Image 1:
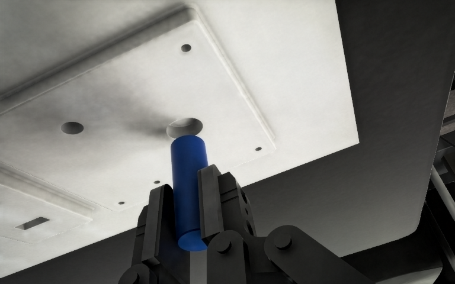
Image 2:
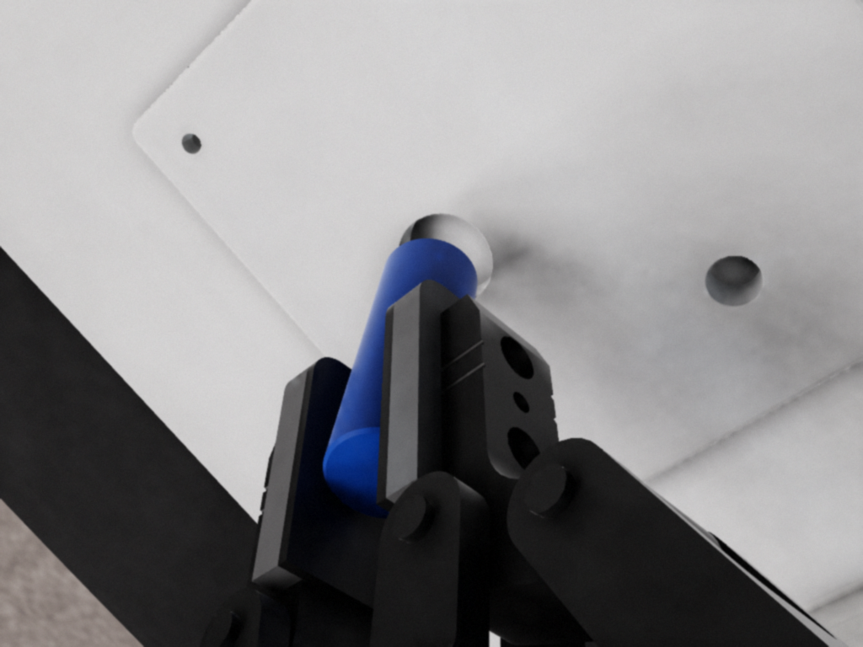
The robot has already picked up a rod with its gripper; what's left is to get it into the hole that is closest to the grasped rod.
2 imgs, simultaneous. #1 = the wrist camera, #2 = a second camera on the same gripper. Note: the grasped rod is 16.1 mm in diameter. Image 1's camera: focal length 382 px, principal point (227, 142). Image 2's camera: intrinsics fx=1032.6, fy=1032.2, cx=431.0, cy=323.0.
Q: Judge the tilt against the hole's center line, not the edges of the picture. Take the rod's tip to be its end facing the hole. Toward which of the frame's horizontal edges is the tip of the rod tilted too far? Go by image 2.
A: Toward the top edge

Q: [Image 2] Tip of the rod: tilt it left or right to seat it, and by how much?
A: Right by 8°

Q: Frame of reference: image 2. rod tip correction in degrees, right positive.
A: 8

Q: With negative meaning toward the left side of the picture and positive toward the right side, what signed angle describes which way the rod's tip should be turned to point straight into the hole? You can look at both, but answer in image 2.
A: +8°
